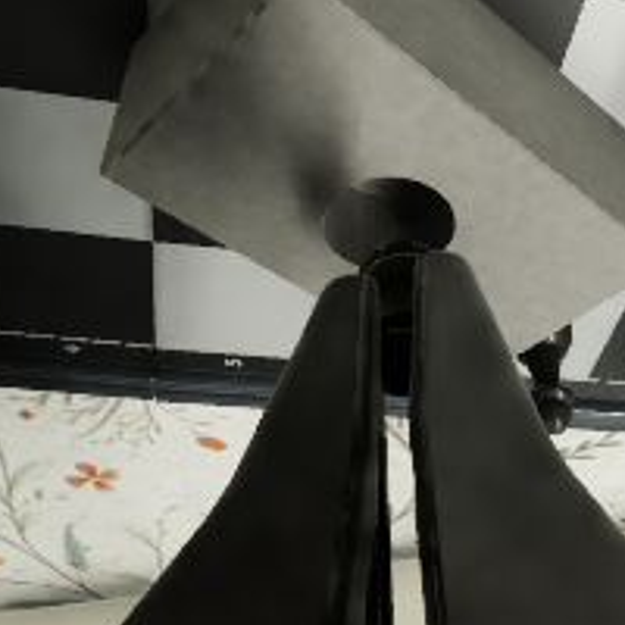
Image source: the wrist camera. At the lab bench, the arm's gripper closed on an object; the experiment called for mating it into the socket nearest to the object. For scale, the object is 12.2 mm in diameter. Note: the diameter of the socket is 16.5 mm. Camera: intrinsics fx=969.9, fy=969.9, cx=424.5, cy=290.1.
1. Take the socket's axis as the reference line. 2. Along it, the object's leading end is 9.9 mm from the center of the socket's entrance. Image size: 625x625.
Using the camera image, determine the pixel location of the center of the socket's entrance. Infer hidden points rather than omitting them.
(389, 226)
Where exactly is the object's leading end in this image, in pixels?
(406, 288)
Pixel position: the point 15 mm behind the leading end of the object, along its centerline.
(404, 340)
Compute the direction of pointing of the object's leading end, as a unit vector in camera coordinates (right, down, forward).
[-0.01, -0.36, 0.93]
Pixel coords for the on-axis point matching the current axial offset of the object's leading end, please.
(390, 286)
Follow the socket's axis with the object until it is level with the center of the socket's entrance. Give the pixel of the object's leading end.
(404, 229)
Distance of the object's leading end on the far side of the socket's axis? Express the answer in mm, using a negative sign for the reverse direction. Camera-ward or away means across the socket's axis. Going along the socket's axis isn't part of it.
+0.5
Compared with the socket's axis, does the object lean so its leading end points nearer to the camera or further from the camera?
Further
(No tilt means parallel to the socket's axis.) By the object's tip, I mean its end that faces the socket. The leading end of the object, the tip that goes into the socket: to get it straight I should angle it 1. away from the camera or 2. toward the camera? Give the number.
2
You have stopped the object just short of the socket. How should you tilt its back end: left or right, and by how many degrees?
Right, 2°
